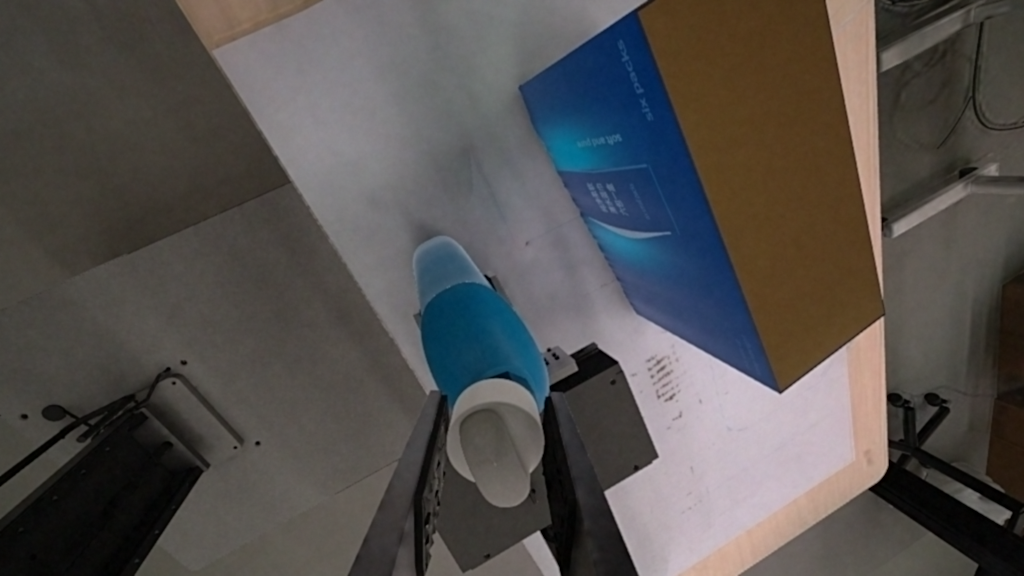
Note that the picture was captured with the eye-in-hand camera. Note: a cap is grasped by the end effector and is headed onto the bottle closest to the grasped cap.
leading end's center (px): (495, 417)
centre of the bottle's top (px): (510, 413)
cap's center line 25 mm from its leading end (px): (495, 466)
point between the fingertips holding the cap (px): (495, 424)
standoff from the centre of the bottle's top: 15.8 mm
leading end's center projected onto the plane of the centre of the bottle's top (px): (486, 393)
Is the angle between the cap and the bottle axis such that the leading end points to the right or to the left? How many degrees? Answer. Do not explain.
right, 12 degrees
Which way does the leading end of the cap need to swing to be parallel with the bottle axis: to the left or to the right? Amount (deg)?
left, 12 degrees
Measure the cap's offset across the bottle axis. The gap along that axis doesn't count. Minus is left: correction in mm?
5.8 mm
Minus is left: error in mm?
-5.8 mm
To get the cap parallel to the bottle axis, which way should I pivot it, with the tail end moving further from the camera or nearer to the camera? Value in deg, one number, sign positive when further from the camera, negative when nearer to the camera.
6
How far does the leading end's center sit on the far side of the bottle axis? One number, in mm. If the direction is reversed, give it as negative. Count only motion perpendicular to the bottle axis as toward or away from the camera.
-13.9
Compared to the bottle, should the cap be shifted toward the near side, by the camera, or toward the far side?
Toward the far side, 13.9 mm.
